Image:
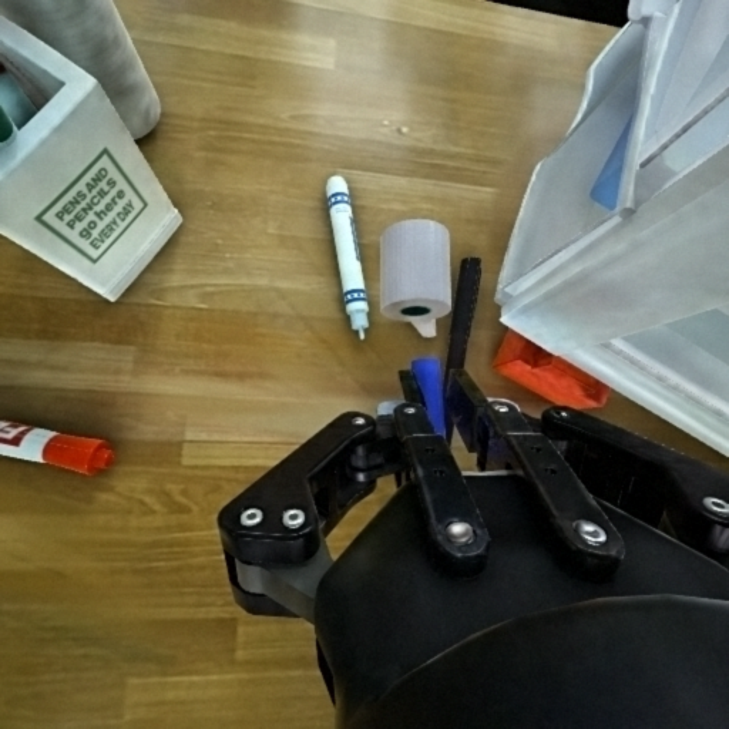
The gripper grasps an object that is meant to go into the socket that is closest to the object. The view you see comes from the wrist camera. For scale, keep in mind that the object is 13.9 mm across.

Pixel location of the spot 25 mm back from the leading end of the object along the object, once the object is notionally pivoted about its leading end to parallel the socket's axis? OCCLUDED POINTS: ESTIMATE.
[425, 412]
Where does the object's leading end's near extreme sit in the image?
[424, 358]
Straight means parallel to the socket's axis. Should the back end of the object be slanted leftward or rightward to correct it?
It should be slanted leftward.
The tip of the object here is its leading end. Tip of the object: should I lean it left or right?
Right.
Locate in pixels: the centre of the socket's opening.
[415, 311]
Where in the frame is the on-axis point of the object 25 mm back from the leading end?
[428, 412]
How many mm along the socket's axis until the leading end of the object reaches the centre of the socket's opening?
27.5 mm
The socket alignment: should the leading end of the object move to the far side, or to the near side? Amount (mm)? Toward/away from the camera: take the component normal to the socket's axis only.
Unclear from this view: probably between 1.0 mm to the far side and 11.0 mm to the far side. A closer look or another angle would help.
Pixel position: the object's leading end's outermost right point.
[439, 359]
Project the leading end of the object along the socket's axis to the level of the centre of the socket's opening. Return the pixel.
[423, 306]
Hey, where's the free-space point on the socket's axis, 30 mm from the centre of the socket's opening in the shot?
[416, 368]
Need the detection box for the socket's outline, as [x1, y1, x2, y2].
[401, 306, 429, 315]
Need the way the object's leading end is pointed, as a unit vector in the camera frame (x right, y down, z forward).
[-0.04, -0.98, 0.20]
